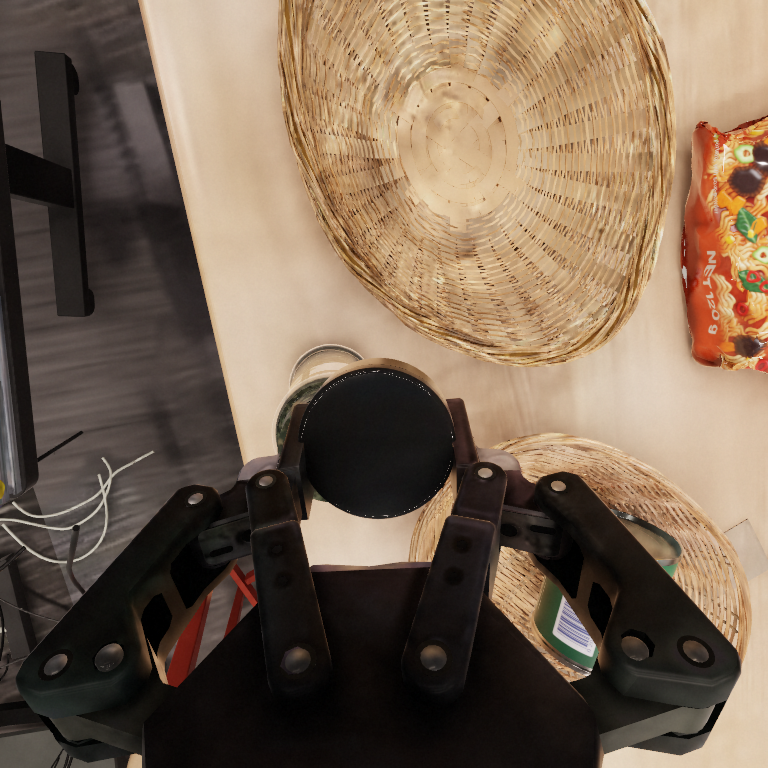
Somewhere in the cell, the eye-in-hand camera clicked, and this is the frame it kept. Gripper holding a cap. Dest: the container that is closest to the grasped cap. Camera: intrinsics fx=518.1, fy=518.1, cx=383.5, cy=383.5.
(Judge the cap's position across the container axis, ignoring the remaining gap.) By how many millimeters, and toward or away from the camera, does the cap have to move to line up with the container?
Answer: 8.5 mm away from the camera.
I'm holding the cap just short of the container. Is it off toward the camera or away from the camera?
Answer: It's off toward the camera.
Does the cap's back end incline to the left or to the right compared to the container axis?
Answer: left
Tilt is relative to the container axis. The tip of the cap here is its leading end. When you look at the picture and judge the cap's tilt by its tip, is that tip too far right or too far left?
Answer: The tip is too far right.
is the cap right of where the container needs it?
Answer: yes
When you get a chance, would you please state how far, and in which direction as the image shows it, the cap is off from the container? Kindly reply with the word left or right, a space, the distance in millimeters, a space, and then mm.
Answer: right 17.3 mm
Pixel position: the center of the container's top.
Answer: [334, 450]
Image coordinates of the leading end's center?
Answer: [379, 428]
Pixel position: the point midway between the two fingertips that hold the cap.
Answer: [381, 417]
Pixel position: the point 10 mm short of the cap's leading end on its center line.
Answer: [378, 437]
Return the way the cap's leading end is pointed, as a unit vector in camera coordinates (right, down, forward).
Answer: [0.05, -0.20, 0.98]
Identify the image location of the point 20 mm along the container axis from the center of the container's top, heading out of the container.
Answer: [335, 469]
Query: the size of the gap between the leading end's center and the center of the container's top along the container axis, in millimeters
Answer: 11.5
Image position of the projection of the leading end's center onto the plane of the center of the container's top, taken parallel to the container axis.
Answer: [376, 419]
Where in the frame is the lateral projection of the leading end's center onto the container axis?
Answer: [334, 460]
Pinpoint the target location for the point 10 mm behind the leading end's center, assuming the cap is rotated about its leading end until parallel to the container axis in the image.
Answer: [382, 437]
